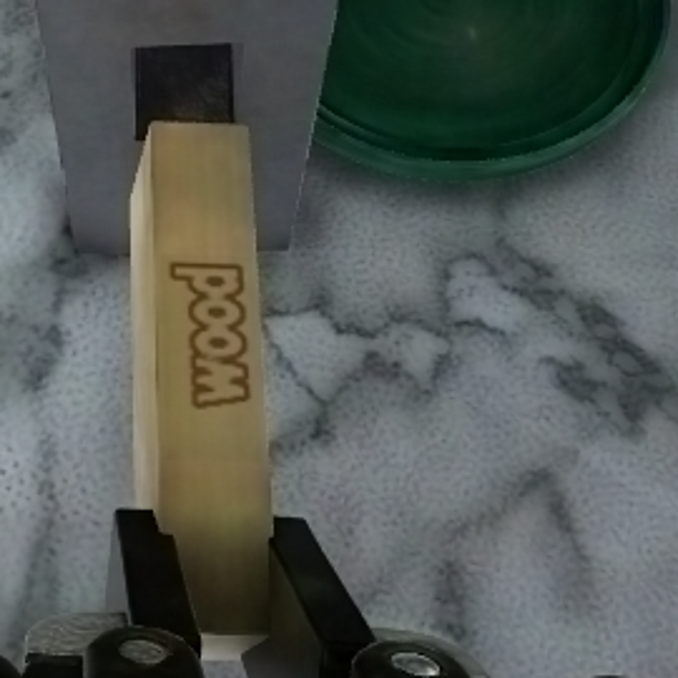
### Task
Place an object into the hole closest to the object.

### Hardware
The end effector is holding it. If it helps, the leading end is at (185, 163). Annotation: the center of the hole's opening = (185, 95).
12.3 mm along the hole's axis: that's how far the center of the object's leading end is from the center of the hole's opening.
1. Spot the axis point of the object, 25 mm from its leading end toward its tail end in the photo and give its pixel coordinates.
(191, 308)
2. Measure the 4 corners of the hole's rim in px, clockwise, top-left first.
(130, 47), (244, 42), (235, 138), (134, 141)
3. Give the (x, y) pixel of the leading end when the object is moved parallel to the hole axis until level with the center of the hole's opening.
(184, 97)
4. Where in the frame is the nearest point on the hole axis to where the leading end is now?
(186, 161)
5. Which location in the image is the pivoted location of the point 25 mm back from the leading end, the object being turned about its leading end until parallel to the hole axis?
(188, 308)
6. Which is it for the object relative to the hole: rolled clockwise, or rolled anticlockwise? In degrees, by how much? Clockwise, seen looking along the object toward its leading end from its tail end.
9° clockwise
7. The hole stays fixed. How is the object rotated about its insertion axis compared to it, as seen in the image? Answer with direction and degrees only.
clockwise 9 degrees
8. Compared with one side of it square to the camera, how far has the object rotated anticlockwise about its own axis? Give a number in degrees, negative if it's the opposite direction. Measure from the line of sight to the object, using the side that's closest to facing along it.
-11
